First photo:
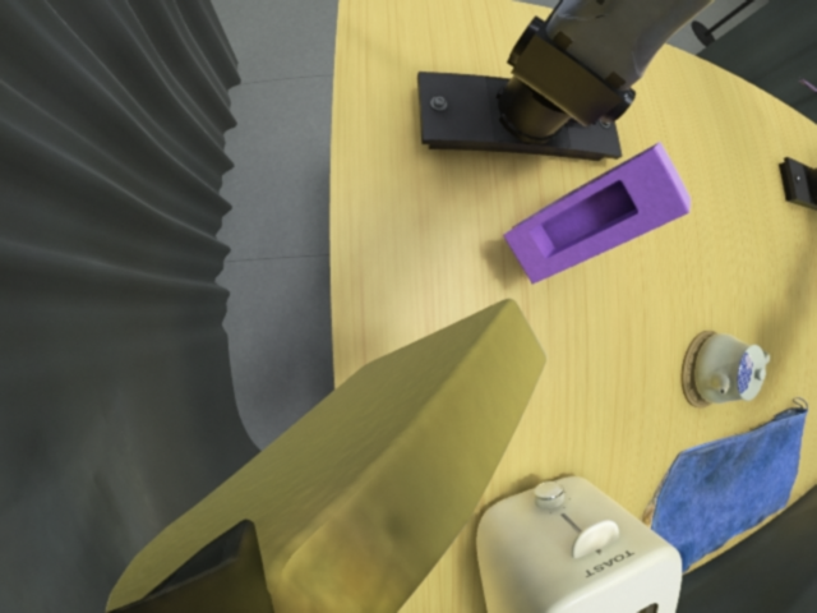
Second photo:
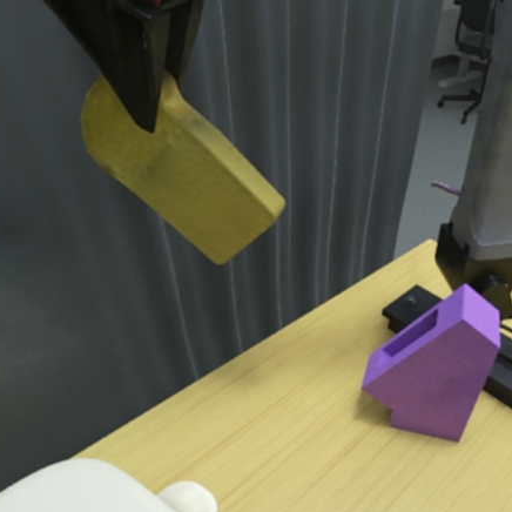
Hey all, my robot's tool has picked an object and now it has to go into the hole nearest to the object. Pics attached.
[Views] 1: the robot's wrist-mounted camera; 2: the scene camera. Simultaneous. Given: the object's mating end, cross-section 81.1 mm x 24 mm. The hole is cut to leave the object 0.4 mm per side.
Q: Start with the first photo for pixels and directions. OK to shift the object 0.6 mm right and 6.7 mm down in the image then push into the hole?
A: Not yet. That move goes the wrong way. Tilt the object's rear end 9 deg left and 7 deg down in the image, pivoting on its leading end. Shift the object 0.6 mm right and 6.7 mm up in the image. Then push it straight in.
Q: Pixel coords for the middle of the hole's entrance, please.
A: [581, 221]
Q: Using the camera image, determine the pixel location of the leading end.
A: [445, 359]
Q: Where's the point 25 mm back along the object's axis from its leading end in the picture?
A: [412, 396]
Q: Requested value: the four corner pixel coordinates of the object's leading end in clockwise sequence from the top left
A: [368, 361], [511, 294], [545, 354], [398, 404]
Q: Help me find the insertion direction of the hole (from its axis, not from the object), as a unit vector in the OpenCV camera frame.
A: [0.64, -0.45, 0.62]
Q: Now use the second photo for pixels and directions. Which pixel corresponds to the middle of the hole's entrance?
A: [406, 339]
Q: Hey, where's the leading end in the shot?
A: [252, 237]
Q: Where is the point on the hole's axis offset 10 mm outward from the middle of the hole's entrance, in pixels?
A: [398, 333]
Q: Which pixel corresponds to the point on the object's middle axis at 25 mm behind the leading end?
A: [228, 214]
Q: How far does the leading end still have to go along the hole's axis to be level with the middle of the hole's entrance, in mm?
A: 161.9 mm
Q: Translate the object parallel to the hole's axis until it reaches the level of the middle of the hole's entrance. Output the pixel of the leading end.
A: [402, 344]
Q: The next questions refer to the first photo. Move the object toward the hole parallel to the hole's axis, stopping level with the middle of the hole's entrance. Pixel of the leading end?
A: [578, 230]
